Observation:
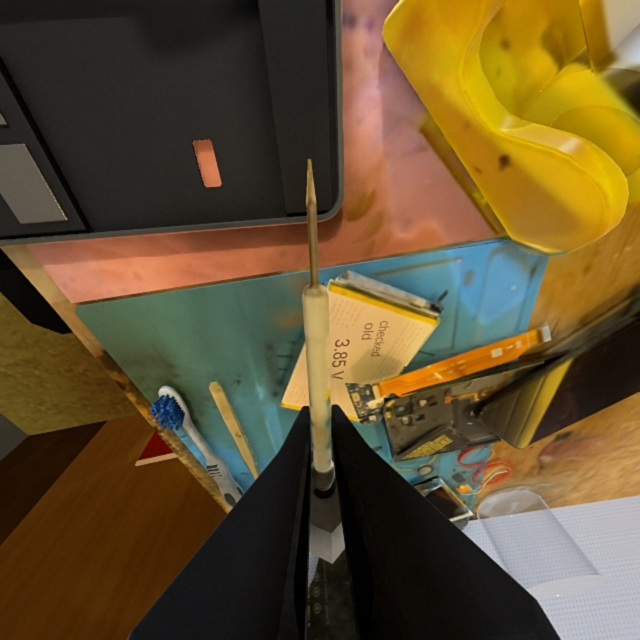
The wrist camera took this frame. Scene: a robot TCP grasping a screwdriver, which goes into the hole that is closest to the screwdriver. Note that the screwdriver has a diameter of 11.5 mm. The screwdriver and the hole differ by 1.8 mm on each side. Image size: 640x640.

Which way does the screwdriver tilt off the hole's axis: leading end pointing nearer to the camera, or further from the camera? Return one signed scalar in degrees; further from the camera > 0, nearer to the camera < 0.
-4
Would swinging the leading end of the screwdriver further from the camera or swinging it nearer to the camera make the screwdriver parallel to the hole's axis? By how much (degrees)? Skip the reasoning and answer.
4 degrees further
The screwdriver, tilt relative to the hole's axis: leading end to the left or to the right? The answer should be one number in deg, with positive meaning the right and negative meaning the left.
0
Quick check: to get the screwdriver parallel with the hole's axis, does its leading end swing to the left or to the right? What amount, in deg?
0 degrees
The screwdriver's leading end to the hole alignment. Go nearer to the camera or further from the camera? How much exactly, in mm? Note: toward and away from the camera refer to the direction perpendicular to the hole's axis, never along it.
11 mm further
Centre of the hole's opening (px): [323, 483]
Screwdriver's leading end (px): [323, 480]
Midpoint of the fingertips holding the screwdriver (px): [320, 415]
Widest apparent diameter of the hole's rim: 29 px
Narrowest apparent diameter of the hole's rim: 26 px
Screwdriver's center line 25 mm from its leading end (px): [321, 447]
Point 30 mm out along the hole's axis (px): [321, 454]
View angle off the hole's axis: 25 degrees
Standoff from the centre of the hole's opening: 26 mm
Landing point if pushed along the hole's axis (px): [324, 505]
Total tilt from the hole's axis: 4 degrees
